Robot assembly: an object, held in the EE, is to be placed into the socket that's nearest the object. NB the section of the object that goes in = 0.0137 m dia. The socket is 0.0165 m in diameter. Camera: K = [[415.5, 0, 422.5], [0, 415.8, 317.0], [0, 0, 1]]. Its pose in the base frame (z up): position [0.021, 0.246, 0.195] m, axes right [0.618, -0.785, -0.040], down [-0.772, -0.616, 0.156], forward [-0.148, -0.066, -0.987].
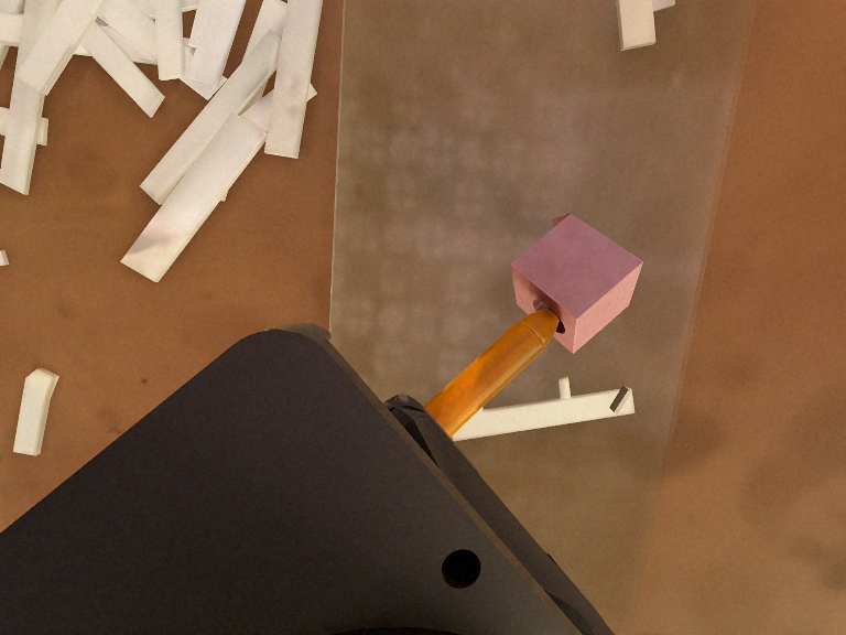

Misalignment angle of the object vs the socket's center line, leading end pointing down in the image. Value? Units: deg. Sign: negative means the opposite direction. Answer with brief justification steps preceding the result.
Leading end at (552, 315)
50 mm back along its center line: (449, 410)
If it were straight, that would be at (445, 406)
The difference has a component of 5.0 px down in the image
At about 2.96 px/mm, that's 5.0 / 2.96 = 1.7 mm
Its rear end leans asin(1.7 / 50) = 2° that way, so its leading end points up in the image
Answer: -2

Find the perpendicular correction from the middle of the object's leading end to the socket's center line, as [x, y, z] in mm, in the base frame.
[-2.2, -1.6, -7.8]

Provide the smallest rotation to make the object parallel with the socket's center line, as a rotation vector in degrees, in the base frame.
[-1, -3, -1]

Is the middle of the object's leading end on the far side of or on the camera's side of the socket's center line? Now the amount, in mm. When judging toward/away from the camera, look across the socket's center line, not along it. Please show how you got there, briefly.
Leading end at (552, 315), socket at (548, 316)
Gap along the axis ≈ 1.4 mm
Pushed straight in, it lands at (554, 312)
Its miss has a component of 7.3 px towards the camera
Scale that way ≈ 0.88 px/mm
Offset = 7.3 / 0.88 = 8.3 mm
Answer: camera's side, 8.3 mm

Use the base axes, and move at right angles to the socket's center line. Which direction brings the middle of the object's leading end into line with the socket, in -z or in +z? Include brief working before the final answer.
Move down in the image ≈ -0.4 mm, along [-0.15, -0.95, 0.28]
Move away from the camera ≈ 8.3 mm, along [-0.27, -0.23, -0.93]
z: -0.4 × 0.28 + 8.3 × -0.93 = -7.8 mm
Answer: -z

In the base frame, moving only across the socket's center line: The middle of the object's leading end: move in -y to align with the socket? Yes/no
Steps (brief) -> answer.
Move down in the image ≈ -0.4 mm, along [-0.15, -0.95, 0.28]
Move away from the camera ≈ 8.3 mm, along [-0.27, -0.23, -0.93]
y: -0.4 × -0.95 + 8.3 × -0.23 = -1.5 mm
Answer: yes

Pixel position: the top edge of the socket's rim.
(533, 300)

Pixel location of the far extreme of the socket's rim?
(543, 321)

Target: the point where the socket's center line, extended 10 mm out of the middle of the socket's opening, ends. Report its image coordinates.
(528, 333)

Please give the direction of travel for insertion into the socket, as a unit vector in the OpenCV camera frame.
[0.77, -0.63, 0.09]

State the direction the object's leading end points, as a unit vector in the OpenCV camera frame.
[0.75, -0.65, 0.14]

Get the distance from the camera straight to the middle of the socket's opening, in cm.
16.4 cm

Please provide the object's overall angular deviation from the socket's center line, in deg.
3 degrees
